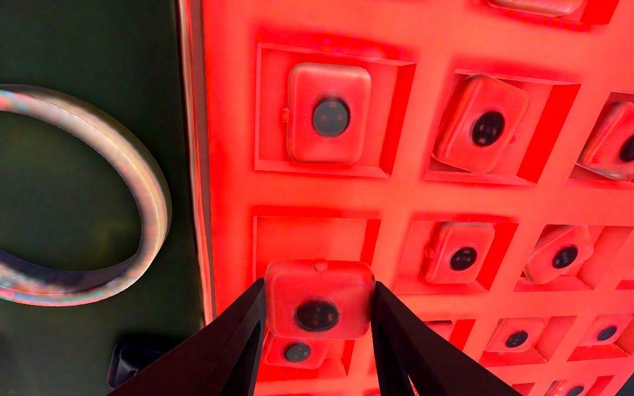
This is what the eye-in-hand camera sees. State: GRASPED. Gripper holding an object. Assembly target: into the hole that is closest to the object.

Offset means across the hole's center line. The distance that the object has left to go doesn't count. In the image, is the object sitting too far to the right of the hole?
No

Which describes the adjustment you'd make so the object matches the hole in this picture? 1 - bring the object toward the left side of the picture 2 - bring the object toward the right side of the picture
2

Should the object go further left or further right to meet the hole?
right

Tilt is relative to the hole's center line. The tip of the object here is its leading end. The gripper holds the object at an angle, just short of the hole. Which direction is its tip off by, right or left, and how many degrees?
Right, 9 degrees

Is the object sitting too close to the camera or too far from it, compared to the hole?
Too close

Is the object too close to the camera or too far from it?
Too close

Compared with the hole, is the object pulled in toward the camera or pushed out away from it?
Pulled in

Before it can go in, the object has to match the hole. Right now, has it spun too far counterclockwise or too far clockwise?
counterclockwise

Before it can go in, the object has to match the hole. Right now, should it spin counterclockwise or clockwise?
clockwise
